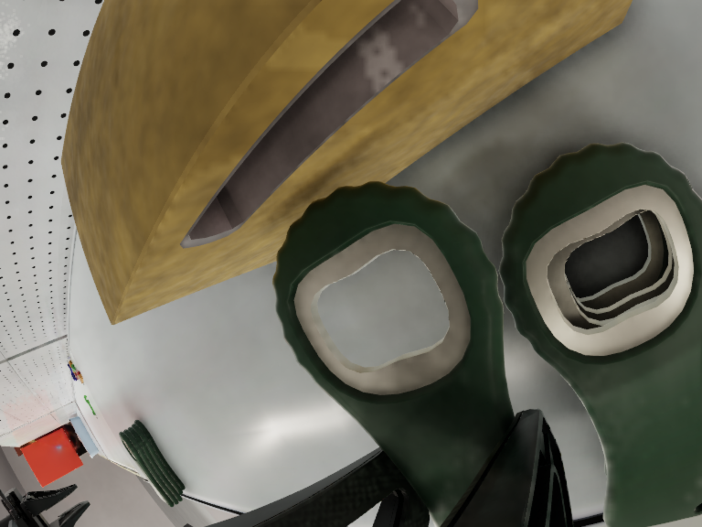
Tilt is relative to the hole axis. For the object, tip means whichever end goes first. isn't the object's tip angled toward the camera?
no

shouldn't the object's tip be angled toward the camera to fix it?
yes

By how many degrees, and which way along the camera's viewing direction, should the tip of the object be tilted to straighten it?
1.5° toward the camera

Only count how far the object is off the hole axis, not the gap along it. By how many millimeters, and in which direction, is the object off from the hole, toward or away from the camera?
21.9 mm away from the camera
